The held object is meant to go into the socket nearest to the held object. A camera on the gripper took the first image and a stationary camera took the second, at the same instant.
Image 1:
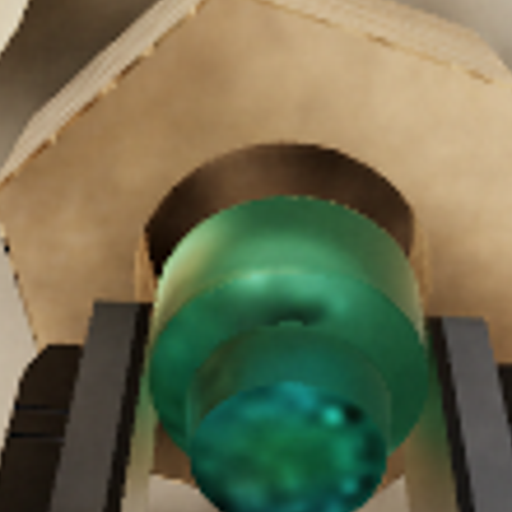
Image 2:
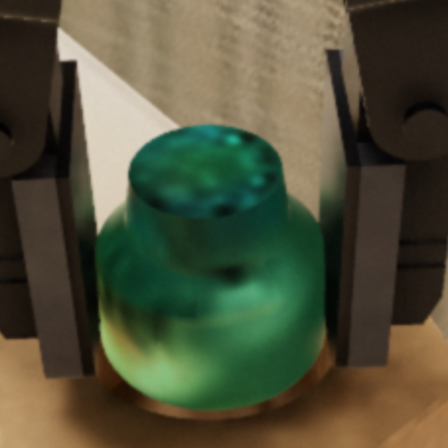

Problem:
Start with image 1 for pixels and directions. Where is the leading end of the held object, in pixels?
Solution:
(288, 306)
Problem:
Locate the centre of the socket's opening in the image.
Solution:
(283, 284)
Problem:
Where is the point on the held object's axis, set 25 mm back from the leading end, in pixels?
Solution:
(287, 442)
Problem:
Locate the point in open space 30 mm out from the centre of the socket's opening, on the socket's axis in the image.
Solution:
(292, 412)
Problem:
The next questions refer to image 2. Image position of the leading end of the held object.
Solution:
(213, 329)
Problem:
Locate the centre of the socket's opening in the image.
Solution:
(208, 336)
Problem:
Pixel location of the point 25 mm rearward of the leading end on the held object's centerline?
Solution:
(205, 188)
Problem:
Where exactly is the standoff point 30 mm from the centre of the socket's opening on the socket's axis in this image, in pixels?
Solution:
(204, 150)
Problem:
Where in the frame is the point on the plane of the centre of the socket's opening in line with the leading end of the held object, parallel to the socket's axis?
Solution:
(213, 344)
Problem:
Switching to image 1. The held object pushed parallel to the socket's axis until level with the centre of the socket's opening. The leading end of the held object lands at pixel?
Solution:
(287, 298)
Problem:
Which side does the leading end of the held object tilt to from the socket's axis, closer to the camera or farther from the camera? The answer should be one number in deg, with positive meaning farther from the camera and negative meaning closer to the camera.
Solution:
-8
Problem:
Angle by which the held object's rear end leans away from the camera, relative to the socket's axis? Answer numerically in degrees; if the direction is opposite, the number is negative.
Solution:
8
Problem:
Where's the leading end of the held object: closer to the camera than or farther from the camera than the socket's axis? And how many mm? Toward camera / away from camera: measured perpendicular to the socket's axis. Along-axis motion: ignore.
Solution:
Farther, 2 mm
